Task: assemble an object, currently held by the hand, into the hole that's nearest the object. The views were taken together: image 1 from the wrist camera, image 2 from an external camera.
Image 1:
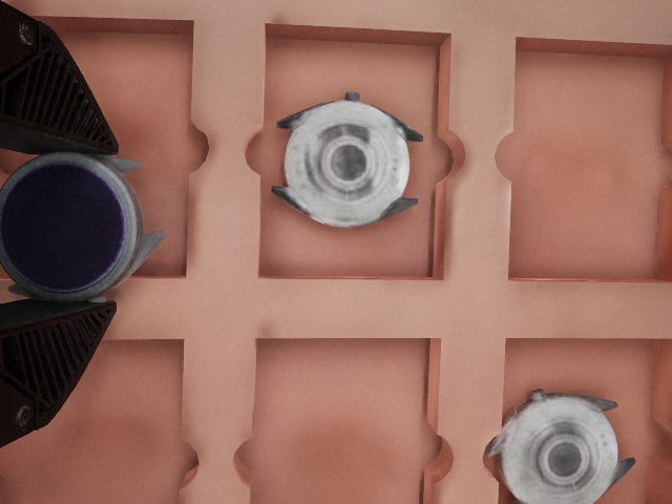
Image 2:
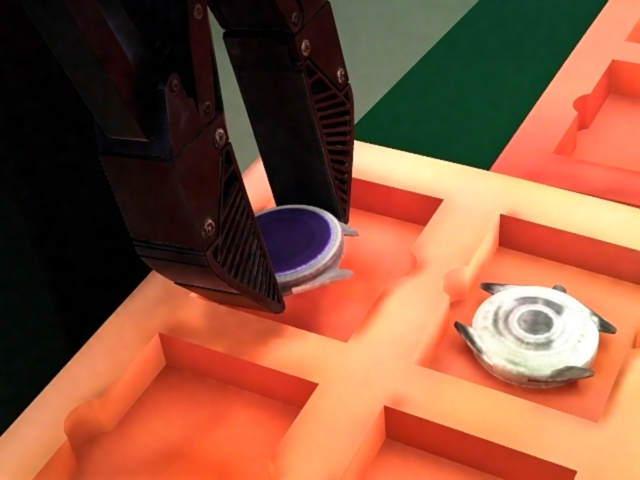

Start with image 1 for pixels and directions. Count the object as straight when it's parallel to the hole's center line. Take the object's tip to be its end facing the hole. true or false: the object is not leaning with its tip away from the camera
true

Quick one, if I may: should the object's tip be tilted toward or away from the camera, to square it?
Away

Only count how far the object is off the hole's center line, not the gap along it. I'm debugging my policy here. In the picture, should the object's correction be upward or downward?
Upward

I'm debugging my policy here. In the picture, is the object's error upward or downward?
Downward

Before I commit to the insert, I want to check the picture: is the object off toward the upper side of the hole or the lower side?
It's off toward the lower side in the picture.
